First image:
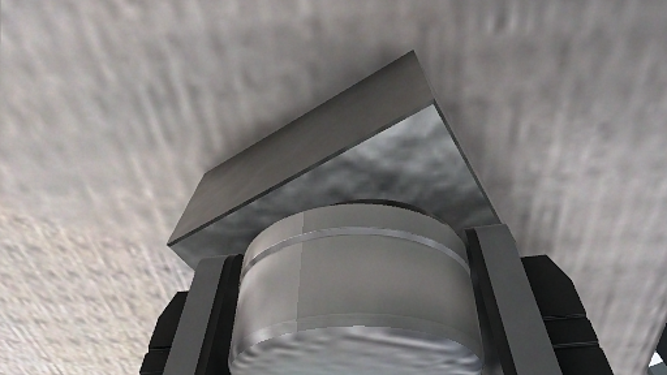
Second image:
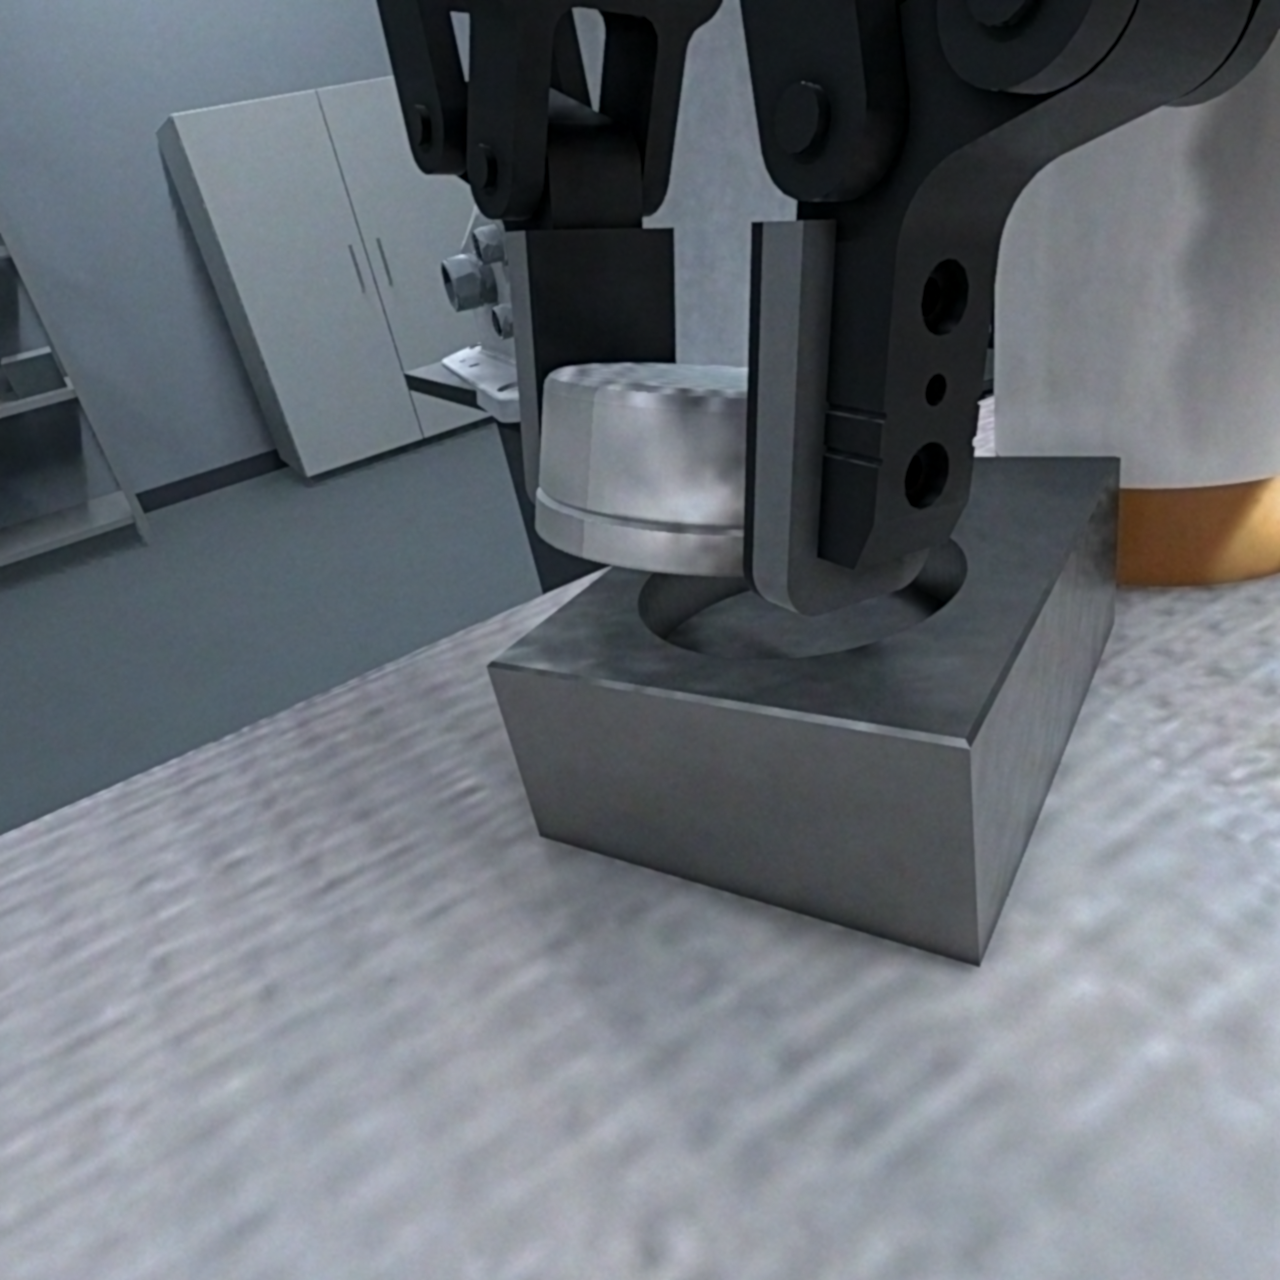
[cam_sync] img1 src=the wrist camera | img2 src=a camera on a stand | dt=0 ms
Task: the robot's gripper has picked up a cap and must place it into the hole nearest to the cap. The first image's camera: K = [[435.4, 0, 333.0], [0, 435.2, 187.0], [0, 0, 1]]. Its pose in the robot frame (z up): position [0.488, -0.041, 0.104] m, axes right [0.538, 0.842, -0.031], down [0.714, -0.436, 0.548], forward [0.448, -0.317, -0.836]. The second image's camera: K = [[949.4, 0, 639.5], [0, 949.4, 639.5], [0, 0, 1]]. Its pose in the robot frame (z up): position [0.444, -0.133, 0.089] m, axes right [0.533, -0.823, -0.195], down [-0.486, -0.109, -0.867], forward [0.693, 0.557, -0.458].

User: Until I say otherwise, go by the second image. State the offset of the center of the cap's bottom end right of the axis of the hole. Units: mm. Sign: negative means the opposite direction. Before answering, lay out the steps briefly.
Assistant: Leading end at x=697, y=531, hole at x=796, y=576
Gap along the axis ≈ 13.1 mm
Pushed straight in, it lands at x=714, y=622
Its miss has a component of 88.3 px left
Scale that way ≈ 7.38 px/mm
Offset = 88.3 / 7.38 = 12.0 mm
So: -12.0

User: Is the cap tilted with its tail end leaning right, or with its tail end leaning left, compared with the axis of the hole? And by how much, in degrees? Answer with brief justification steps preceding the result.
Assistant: Leading end at x=697, y=531
10 mm back along its center line: x=702, y=451
If it were straight, that would be at x=683, y=455
The difference has a component of 18.6 px right
At about 8.21 px/mm, that's 18.6 / 8.21 = 2.3 mm
Its tail end leans asin(2.3 / 10) = 13° that way, so its leading end points left
So: right, 13°

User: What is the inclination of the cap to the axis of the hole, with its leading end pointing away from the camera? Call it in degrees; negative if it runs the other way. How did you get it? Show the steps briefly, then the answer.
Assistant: If it were straight, the cap would be seen about 68° from end-on
It's seen about 77° from end-on
Its tail end leans 77 - 68 = 9° away from the camera, so its leading end points toward the camera
So: -9

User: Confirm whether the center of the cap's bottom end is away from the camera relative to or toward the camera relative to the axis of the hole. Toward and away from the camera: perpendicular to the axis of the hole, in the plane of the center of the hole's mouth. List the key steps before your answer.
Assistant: The second image: leading end at x=697, y=531, hole at x=796, y=576
The first image: leading end at x=355, y=272, hole at x=368, y=280
Let g be the gap along the axis, d the offset away from the second image's camera, and s the offset to the right in the second image
s ≈ -12.0 mm
In the second image it looks 7.3 mm out along the axis: 0.91 g + 0.42 d + 0.02 s = 7.3
In the first image it looks -2.4 mm across the axis (right is positive): 0.85 d - 0.52 s = -2.4
Solving: g = 13.0 mm, d = -10.2 mm
So: toward
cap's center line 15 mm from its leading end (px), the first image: x=357, y=354
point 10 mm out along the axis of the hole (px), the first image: x=370, y=315
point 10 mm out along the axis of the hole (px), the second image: x=787, y=510
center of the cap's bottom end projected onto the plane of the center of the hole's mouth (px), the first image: x=354, y=227
